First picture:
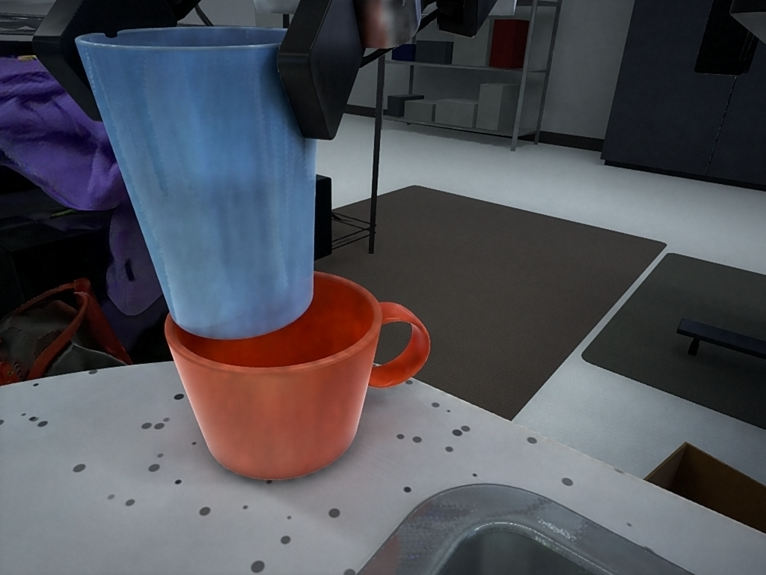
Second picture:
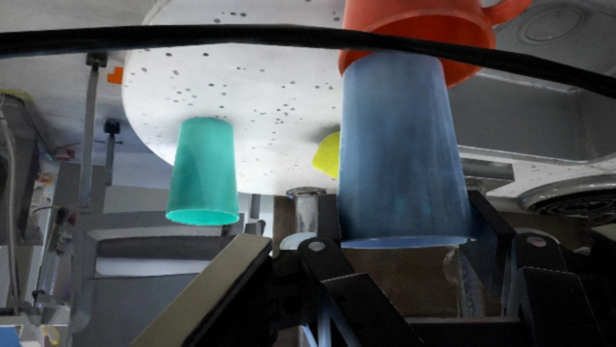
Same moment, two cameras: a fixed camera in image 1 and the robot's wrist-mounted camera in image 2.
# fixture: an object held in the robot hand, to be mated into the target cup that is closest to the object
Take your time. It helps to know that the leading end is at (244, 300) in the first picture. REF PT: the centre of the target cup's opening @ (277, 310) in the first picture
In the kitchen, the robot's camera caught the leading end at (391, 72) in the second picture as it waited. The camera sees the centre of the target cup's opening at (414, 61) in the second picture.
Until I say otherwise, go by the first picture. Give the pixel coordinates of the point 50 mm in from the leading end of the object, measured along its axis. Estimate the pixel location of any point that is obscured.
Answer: (215, 112)

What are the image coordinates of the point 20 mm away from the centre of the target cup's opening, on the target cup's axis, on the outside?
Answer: (273, 243)

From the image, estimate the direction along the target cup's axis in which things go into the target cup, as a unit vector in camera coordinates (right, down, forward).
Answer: [-0.04, 0.90, 0.43]

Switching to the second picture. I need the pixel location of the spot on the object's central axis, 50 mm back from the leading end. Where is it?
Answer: (400, 199)

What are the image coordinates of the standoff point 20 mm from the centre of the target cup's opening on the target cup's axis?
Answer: (419, 108)

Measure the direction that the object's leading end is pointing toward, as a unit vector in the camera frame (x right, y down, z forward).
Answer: [-0.02, -0.97, 0.23]

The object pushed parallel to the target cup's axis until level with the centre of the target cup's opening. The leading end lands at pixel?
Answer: (390, 65)

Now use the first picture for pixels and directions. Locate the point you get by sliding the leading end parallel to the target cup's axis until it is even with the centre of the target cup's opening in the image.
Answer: (244, 309)

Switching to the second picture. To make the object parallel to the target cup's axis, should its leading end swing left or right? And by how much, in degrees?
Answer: left, 1 degree

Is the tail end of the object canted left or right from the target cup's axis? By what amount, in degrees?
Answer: left, 1 degree

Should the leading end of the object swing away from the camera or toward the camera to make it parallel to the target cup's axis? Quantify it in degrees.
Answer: away, 5 degrees

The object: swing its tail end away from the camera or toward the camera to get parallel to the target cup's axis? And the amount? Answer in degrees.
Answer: toward, 5 degrees

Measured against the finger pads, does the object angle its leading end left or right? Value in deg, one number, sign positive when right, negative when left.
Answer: 0
